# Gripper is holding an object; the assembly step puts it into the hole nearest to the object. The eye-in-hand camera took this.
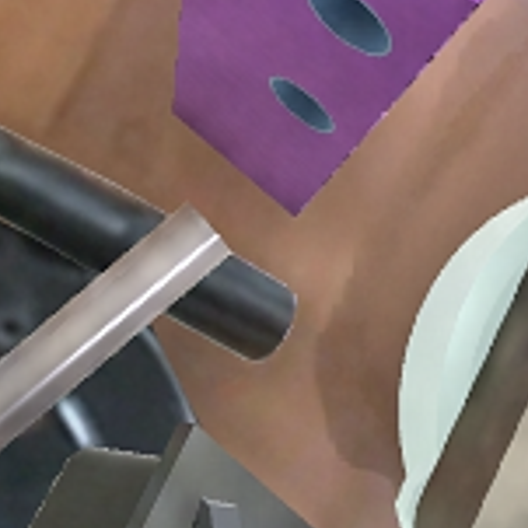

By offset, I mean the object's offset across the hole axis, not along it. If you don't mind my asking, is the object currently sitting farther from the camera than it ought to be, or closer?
closer
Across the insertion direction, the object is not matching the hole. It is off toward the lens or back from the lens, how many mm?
Toward the lens, 5.0 mm.
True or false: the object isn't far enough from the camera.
True
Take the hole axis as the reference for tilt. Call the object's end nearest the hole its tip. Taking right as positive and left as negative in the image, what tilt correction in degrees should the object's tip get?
-7.9°
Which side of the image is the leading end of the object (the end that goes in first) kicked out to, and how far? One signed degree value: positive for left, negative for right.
-7.9°
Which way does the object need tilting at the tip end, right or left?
Left
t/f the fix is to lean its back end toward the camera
true
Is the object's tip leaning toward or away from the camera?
It's leaning toward the camera.
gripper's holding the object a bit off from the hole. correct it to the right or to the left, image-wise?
to the left
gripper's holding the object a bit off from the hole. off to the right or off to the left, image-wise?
to the right
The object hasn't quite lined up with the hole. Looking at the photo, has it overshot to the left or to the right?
It has overshot to the right.
